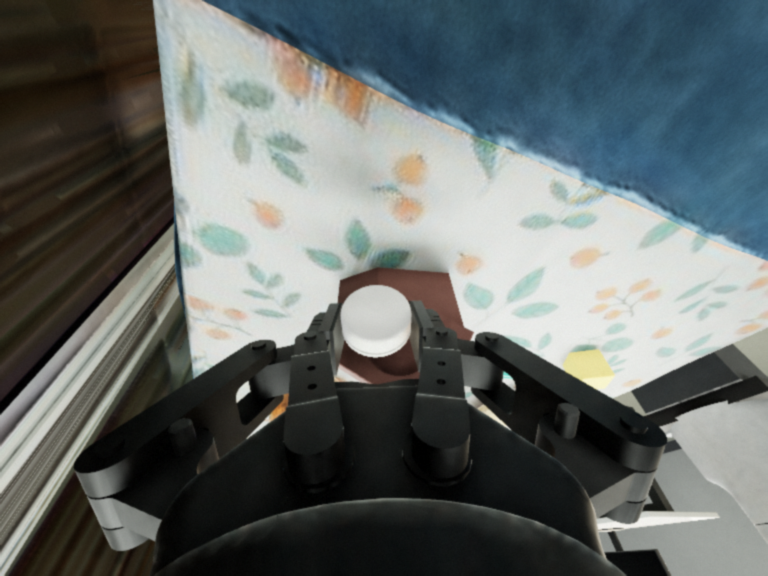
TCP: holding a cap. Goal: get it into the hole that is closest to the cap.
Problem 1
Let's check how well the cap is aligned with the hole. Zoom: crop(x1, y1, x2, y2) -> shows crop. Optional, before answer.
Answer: crop(300, 220, 510, 430)
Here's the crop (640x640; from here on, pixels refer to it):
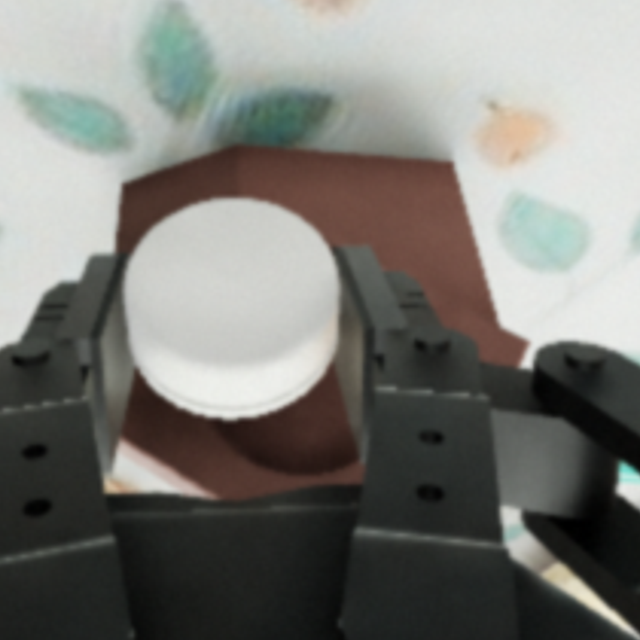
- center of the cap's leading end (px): [233, 322]
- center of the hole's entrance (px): [301, 369]
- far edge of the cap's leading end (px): [235, 238]
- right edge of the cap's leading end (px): [338, 322]
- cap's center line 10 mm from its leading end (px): [232, 291]
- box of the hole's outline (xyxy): [198, 276, 405, 475]
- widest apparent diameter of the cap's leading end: 210 px
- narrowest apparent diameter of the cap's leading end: 180 px
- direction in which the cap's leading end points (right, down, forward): [0.01, 0.63, 0.77]
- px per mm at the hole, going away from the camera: 4.6
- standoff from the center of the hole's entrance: 28.8 mm
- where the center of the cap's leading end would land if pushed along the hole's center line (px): [239, 375]
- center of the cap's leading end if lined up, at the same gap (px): [306, 316]
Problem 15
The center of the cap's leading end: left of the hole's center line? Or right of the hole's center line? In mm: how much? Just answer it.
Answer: left, 13.0 mm
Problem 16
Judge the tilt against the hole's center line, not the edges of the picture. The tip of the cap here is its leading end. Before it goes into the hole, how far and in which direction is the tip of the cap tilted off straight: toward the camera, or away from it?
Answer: 9° toward the camera
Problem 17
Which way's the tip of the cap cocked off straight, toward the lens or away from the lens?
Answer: Toward
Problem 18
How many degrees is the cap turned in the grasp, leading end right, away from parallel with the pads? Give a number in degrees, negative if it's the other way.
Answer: +1
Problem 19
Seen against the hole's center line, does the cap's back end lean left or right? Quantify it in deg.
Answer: 0°
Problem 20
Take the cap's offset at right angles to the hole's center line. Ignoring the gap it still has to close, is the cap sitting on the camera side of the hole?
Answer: Yes
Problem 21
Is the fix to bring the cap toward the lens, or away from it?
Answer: Away from the lens, 1.2 mm.
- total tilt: 9°
